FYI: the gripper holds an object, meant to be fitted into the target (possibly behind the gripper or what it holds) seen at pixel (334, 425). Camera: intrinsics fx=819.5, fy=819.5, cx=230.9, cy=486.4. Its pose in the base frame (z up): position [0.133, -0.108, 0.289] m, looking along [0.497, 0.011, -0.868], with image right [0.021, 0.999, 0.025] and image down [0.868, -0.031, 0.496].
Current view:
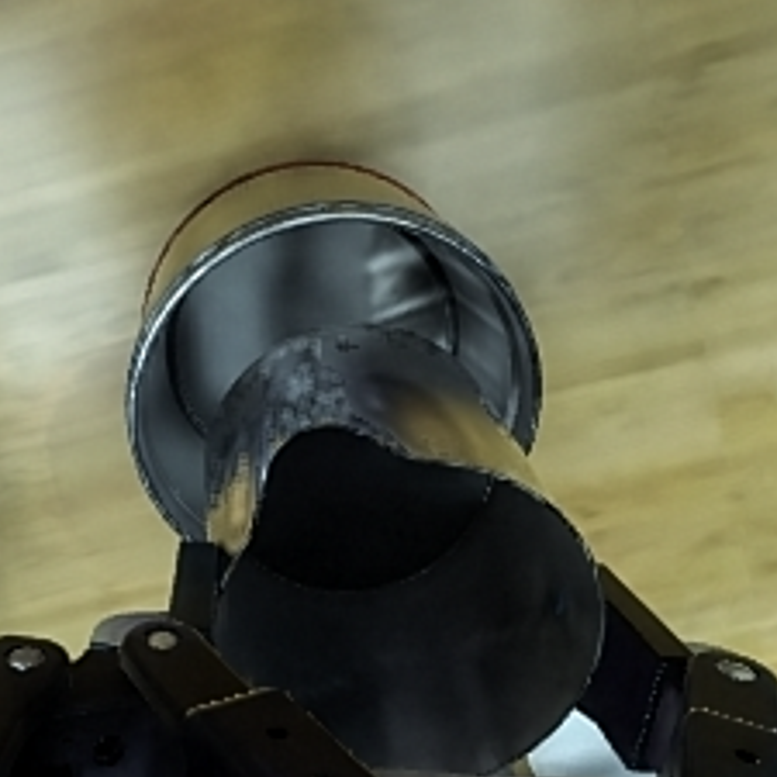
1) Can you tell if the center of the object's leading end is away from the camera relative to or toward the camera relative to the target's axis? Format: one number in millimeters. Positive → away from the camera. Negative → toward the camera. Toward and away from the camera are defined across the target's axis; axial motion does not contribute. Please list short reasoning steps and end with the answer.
Leading end at (350, 468), target at (334, 425)
Gap along the axis ≈ 7.8 mm
Pushed straight in, it lands at (346, 454)
Its miss has a component of 31.7 px away from the camera
Scale that way ≈ 3.19 px/mm
Offset = 31.7 / 3.19 = 9.9 mm
So: +9.9
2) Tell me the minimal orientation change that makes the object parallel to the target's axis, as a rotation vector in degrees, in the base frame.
[-2, 7, 0]
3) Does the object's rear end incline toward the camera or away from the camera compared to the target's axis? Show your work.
Leading end at (350, 468)
50 mm back along its center line: (376, 551)
If it were straight, that would be at (384, 577)
The difference has a component of 25.4 px toward the camera
At about 3.72 px/mm, that's 25.4 / 3.72 = 6.8 mm
Its rear end leans asin(6.8 / 50) = 8° that way, so its leading end points away from the camera
So: Toward
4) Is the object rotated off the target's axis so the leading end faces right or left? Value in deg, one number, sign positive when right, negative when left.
0
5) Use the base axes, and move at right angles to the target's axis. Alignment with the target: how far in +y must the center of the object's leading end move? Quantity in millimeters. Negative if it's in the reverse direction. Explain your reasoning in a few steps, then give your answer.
Move right ≈ -0.6 mm, along [-0.31, 0.95, 0.00]
Move away from the camera ≈ -10.0 mm, along [0.95, 0.31, 0.00]
y: -0.6 × 0.95 + -10.0 × 0.31 = -3.7 mm
So: -3.7
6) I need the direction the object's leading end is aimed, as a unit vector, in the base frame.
[0.13, 0.04, -0.99]
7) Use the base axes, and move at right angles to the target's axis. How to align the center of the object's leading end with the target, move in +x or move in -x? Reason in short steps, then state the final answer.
Move right ≈ -0.6 mm, along [-0.31, 0.95, 0.00]
Move away from the camera ≈ -10.0 mm, along [0.95, 0.31, 0.00]
x: -0.6 × -0.31 + -10.0 × 0.95 = -9.3 mm
So: -x
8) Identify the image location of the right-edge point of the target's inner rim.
(534, 361)
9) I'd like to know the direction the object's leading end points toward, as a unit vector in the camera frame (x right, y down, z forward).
[0.02, -0.38, 0.92]
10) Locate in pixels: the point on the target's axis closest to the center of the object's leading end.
(338, 437)
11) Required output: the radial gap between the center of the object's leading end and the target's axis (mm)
10.0 mm
